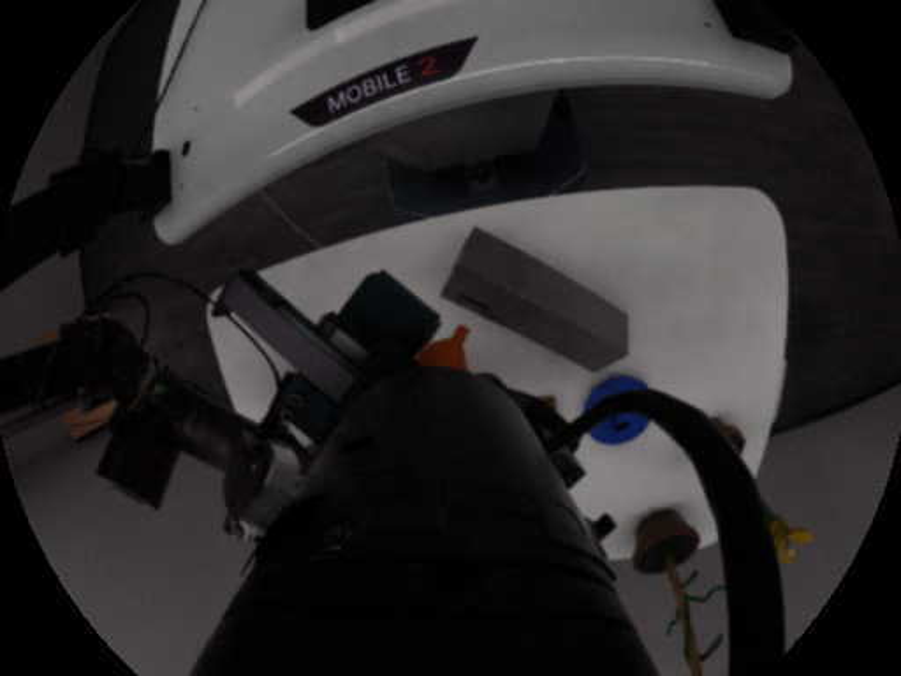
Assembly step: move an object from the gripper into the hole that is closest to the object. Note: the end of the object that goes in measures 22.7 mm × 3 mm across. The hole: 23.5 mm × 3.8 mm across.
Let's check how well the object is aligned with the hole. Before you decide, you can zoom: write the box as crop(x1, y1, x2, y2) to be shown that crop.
crop(380, 230, 560, 410)
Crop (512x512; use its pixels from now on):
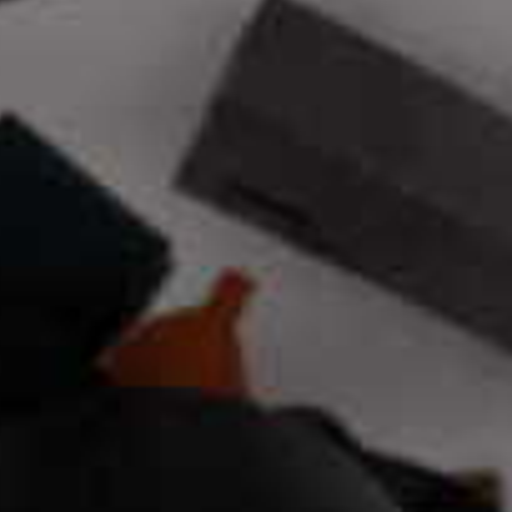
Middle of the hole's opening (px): (266, 202)
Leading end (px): (241, 277)
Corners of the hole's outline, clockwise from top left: (223, 176), (313, 220), (307, 228), (218, 185)
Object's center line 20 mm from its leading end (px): (200, 344)
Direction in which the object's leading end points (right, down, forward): [0.45, -0.71, 0.54]
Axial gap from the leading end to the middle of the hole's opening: 22.9 mm
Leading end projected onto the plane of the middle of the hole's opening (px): (268, 199)
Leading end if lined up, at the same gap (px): (238, 280)
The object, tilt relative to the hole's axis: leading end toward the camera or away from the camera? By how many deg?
3° away
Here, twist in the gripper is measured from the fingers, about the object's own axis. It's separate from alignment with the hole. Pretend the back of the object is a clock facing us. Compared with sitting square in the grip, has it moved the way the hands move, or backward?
It has moved backward, 12°.
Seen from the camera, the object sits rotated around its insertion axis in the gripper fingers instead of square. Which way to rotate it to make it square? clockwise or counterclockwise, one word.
clockwise
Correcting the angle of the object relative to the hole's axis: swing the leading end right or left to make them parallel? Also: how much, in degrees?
10° left
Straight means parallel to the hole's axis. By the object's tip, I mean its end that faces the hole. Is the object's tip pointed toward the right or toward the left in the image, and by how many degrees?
Toward the right, 10°
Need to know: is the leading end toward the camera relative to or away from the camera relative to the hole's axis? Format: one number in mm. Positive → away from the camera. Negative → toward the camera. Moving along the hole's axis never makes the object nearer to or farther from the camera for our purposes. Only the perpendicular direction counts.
-1.6
